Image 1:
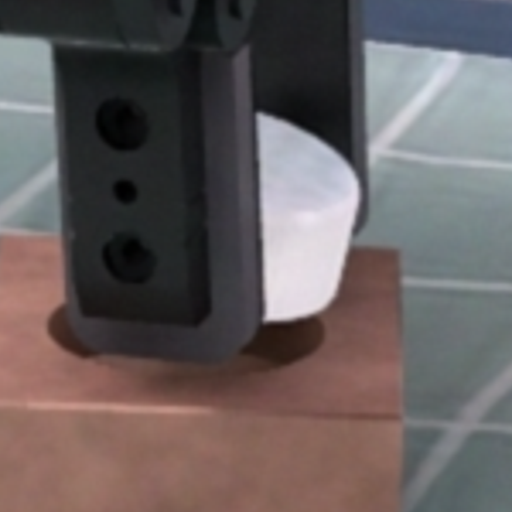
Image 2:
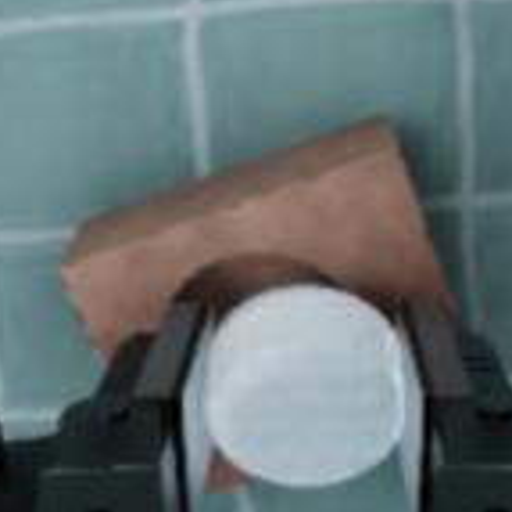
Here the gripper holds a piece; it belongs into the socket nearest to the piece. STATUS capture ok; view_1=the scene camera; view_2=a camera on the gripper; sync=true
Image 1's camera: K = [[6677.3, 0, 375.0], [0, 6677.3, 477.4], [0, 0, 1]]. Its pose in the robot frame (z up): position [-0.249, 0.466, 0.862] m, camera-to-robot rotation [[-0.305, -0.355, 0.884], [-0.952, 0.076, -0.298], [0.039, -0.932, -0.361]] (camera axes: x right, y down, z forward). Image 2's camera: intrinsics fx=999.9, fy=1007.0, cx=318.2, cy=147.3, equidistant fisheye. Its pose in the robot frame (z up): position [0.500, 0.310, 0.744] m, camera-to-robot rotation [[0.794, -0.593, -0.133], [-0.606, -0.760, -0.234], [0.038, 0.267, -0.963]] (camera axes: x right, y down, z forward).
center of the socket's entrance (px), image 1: (186, 328)
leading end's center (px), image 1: (210, 260)
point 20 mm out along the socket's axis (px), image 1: (191, 166)
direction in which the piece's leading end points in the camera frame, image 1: [-0.24, 0.87, 0.44]
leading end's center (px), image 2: (304, 361)
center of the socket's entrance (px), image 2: (260, 344)
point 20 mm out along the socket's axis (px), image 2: (258, 405)
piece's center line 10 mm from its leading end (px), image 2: (304, 404)
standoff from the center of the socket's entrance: 6.2 mm
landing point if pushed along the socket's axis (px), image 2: (303, 344)
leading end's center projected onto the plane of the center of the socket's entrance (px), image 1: (208, 310)
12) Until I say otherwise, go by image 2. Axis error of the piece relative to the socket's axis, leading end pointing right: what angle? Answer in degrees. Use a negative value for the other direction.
1
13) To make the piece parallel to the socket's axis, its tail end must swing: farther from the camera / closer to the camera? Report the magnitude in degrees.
closer, 13°
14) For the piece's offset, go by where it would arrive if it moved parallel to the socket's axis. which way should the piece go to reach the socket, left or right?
left
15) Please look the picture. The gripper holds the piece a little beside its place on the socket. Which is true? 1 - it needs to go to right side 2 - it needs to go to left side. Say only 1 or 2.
2
